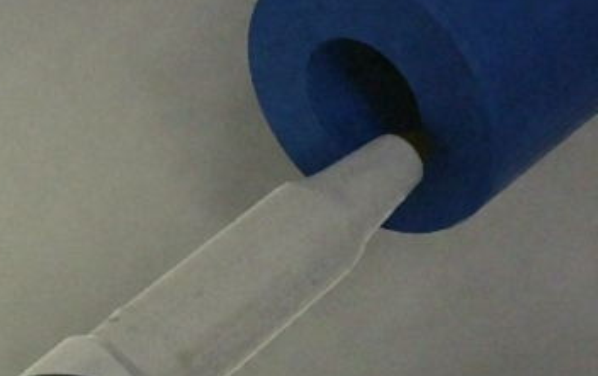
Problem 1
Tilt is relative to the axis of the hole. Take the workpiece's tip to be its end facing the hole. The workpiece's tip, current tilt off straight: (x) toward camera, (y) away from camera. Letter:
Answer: x
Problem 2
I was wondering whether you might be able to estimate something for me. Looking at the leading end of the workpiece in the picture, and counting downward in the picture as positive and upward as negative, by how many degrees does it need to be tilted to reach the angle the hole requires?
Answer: +2°
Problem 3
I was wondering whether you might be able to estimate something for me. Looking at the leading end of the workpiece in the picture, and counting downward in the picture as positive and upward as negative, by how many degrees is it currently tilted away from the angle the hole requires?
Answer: -2°
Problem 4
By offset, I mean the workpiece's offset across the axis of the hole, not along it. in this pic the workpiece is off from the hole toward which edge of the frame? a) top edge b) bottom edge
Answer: b
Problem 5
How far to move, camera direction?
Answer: 3.2 mm away from the camera.
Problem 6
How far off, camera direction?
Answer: 3.2 mm too close to the camera.
